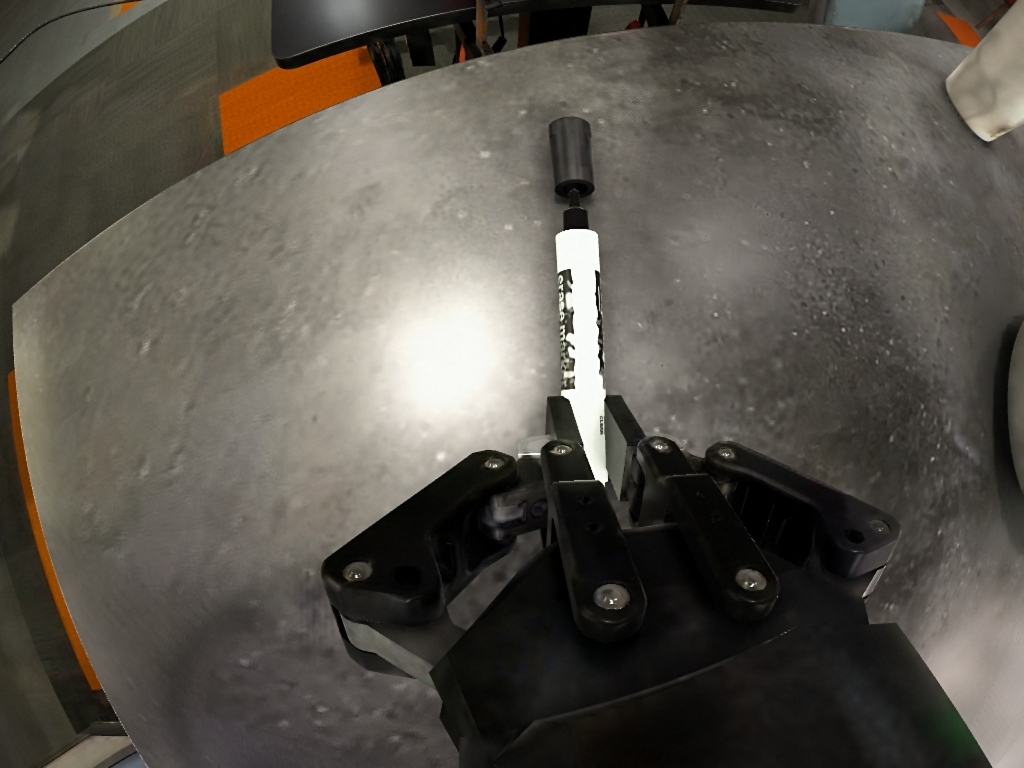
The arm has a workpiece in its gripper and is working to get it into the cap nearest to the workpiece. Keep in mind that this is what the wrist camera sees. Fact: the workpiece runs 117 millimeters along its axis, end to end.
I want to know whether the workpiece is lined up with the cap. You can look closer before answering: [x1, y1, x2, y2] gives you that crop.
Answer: [510, 150, 620, 260]
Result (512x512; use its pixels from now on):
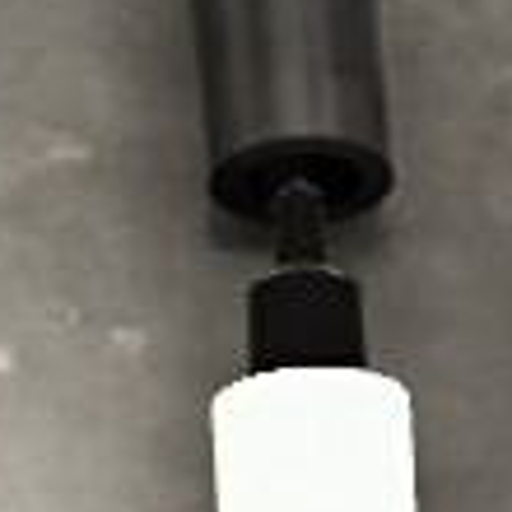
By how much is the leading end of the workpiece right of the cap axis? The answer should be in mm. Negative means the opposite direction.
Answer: -0.4
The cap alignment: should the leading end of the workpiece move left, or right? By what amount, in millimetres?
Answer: right, 0.4 mm
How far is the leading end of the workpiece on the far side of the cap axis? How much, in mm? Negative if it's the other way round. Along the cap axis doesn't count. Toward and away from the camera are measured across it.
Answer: -5.2
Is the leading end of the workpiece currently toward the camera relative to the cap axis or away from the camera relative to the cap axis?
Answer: toward
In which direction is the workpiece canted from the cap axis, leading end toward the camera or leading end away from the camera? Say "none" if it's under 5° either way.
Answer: none
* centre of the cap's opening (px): (301, 182)
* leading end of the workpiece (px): (296, 178)
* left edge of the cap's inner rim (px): (240, 186)
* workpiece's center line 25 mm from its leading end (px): (313, 450)
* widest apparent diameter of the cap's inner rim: 122 px
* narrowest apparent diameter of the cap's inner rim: 59 px
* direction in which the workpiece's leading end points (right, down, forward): [-0.02, -1.00, 0.08]
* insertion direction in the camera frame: [-0.02, -0.99, 0.12]
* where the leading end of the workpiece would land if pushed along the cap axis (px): (293, 153)
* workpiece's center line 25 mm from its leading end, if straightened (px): (317, 446)
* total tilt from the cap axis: 2°
